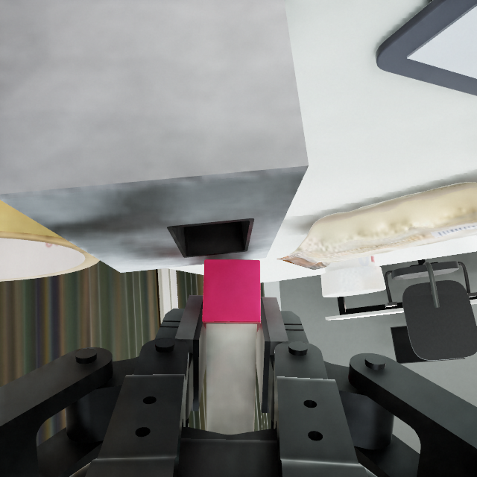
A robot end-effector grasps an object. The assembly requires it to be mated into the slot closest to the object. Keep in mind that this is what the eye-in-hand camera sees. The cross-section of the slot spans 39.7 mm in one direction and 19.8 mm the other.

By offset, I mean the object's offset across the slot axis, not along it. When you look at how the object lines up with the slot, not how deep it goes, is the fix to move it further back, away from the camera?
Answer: No
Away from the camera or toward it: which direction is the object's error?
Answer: Away from the camera.
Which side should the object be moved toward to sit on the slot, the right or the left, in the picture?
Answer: left
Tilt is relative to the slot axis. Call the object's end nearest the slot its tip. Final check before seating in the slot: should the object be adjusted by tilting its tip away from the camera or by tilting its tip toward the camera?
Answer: It should be adjusted by tilting its tip 7° toward the camera.
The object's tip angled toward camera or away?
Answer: away
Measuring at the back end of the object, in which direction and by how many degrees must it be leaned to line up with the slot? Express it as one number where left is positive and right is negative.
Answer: -6°
